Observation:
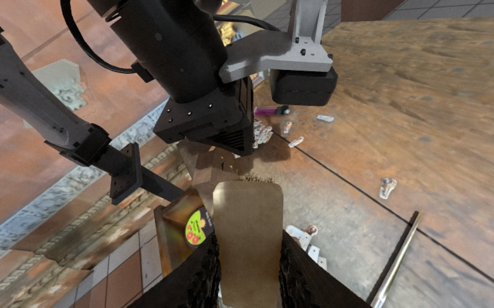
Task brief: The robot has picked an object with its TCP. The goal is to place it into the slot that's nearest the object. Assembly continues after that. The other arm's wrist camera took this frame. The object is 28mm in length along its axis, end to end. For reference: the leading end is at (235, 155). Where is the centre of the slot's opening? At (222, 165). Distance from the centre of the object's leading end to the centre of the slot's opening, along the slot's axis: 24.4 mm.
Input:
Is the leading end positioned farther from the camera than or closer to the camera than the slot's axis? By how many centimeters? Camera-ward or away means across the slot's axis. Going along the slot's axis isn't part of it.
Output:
Can't tell exactly from this view: somewhere between 0.9 cm closer and 0.4 cm farther. A closer look or another angle would help.
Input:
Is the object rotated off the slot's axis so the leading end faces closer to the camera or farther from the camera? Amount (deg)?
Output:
Unclear from this view: somewhere between 21 degrees closer and 11 degrees farther. I'd look again from closer, or from another side.
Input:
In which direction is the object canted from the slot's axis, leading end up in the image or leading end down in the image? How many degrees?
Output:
Hard to tell from this view: somewhere between 1 degree up and 31 degrees down. A closer look or another angle would help.
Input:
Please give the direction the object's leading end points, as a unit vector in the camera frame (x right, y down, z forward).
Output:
[-0.88, 0.31, 0.36]
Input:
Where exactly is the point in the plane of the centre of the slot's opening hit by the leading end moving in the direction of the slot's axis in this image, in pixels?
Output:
(219, 160)
